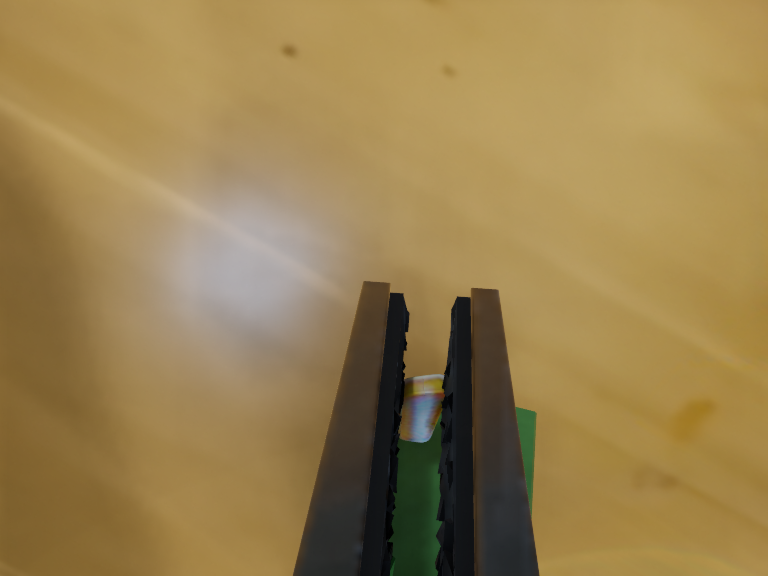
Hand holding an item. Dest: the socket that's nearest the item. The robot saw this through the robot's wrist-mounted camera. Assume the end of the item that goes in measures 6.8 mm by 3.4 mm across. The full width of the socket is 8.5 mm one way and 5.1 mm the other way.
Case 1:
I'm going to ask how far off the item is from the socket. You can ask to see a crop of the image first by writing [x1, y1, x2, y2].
[260, 266, 570, 576]
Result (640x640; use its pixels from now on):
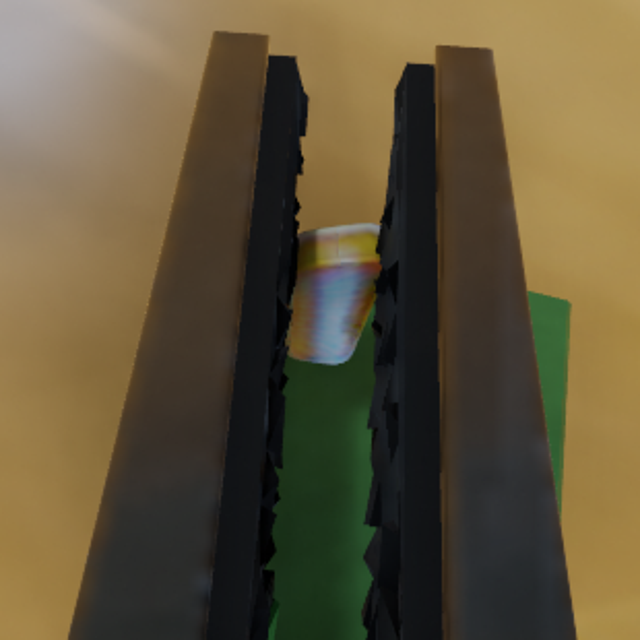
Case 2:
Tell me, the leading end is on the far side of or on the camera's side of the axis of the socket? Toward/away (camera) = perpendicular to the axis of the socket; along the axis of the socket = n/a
Far side
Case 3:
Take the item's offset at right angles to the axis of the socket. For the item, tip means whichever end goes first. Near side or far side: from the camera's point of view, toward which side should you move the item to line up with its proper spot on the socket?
Near side
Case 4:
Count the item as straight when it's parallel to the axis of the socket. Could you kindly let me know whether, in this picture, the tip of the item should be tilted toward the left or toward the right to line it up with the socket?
The tip should be tilted toward the left.
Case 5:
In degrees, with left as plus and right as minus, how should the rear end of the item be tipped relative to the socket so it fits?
-4°
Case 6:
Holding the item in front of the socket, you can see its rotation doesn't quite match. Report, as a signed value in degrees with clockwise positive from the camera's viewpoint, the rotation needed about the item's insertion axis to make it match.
+11 degrees
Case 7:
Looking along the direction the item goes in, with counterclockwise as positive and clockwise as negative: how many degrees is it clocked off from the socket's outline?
11°
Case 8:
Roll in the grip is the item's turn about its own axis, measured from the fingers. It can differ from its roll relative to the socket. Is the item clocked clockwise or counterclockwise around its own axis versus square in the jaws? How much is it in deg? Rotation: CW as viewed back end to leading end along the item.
Counterclockwise, 6°
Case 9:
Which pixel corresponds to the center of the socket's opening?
(229, 614)
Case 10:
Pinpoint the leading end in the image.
(316, 353)
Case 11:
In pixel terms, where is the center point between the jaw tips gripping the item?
(342, 173)
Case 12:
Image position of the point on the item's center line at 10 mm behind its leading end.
(335, 279)
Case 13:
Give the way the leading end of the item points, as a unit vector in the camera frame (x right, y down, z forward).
[-0.12, 0.68, 0.72]
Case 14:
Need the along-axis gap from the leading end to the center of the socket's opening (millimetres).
30.2 mm
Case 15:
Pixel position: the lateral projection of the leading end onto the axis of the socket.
(298, 441)
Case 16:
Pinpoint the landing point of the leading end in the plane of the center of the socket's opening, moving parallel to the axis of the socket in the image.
(247, 532)
